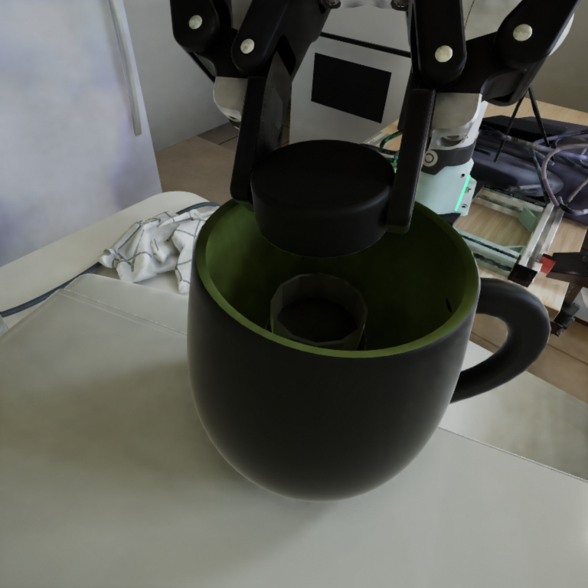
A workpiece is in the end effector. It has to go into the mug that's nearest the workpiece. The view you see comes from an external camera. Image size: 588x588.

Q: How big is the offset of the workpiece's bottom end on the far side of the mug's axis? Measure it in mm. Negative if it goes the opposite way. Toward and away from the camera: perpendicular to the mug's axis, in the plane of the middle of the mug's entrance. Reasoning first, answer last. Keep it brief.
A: Leading end at (322, 217), mug at (335, 246)
Gap along the axis ≈ 4.9 mm
Pushed straight in, it lands at (320, 230)
Its miss has a component of 14.2 px away from the camera
Scale that way ≈ 1.82 px/mm
Offset = 14.2 / 1.82 = 7.8 mm
Final answer: 7.8

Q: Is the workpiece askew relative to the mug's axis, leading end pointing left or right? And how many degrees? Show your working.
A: Leading end at (322, 217)
10 mm back along its center line: (322, 190)
If it were straight, that would be at (325, 190)
The difference has a component of 3.2 px left
At about 3.25 px/mm, that's 3.2 / 3.25 = 1.0 mm
Its upper end leans asin(1.0 / 10) = 6° that way, so its leading end points right
Final answer: Right, 6°

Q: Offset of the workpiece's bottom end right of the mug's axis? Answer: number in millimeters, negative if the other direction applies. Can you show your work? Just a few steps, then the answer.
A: Leading end at (322, 217), mug at (335, 246)
Gap along the axis ≈ 4.9 mm
Pushed straight in, it lands at (320, 230)
Its miss has a component of 16.7 px left
Scale that way ≈ 3.07 px/mm
Offset = 16.7 / 3.07 = 5.4 mm
Final answer: -5.4

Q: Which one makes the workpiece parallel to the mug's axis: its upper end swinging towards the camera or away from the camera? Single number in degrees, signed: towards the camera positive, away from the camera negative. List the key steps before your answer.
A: Leading end at (322, 217)
10 mm back along its center line: (322, 190)
If it were straight, that would be at (325, 190)
The difference has a component of 0.6 px towards the camera
At about 1.67 px/mm, that's 0.6 / 1.67 = 0.4 mm
Its upper end leans asin(0.4 / 10) = 2° that way, so its leading end points away from the camera
Final answer: -2

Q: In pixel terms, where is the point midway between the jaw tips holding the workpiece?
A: (317, 220)

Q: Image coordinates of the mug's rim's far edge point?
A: (342, 182)

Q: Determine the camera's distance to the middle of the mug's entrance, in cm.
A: 13.2 cm

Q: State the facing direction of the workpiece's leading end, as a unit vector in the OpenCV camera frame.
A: [0.05, 0.70, 0.71]

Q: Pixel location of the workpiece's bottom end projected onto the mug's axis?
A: (337, 234)
